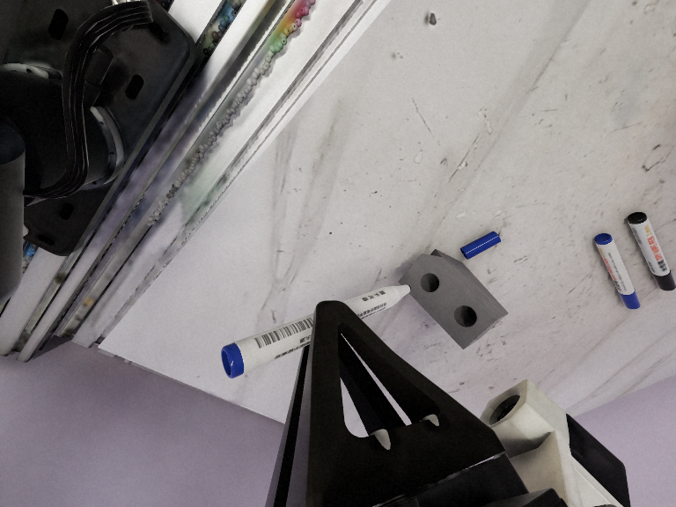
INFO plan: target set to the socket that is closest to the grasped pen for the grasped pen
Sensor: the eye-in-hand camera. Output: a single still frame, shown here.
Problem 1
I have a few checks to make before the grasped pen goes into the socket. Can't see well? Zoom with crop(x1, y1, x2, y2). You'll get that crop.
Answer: crop(370, 220, 470, 320)
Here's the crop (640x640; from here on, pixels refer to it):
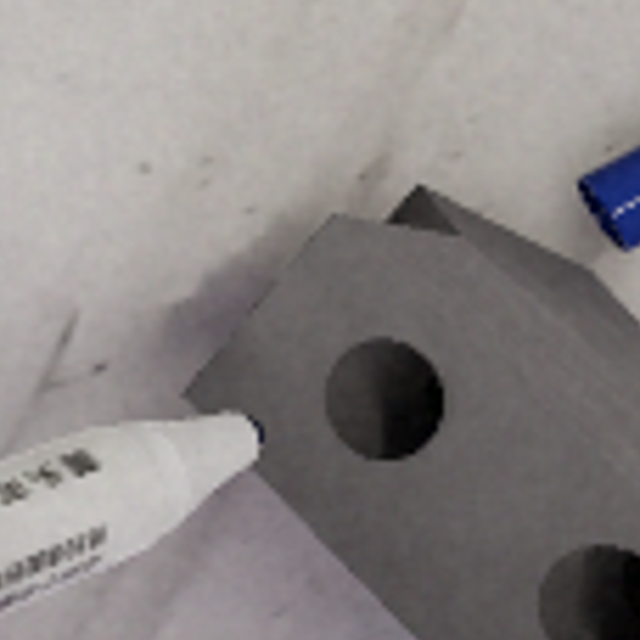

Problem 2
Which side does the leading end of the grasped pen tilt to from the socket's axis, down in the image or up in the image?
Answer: up

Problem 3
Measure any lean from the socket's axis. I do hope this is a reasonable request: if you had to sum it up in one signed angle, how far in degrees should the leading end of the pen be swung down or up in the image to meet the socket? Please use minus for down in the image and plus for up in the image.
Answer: -12°

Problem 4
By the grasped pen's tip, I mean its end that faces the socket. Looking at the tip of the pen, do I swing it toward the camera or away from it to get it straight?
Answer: Away

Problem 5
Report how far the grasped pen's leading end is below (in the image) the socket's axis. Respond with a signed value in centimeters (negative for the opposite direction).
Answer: 0.30

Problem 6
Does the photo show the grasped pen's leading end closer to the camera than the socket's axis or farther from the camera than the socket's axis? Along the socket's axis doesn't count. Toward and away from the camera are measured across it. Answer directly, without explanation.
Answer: farther

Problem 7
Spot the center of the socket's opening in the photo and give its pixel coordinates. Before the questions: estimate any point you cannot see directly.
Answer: (382, 399)

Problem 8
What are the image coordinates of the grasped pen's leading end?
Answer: (261, 429)

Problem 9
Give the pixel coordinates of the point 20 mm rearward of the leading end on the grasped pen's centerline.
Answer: (155, 472)

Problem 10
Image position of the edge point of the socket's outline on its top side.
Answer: (377, 338)

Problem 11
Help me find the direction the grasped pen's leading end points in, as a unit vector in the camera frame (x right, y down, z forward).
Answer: [0.74, -0.14, 0.66]

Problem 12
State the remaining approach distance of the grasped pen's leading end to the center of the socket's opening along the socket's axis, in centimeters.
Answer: 3.13 cm

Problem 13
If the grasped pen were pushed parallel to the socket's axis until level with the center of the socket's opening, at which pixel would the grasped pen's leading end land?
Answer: (374, 424)
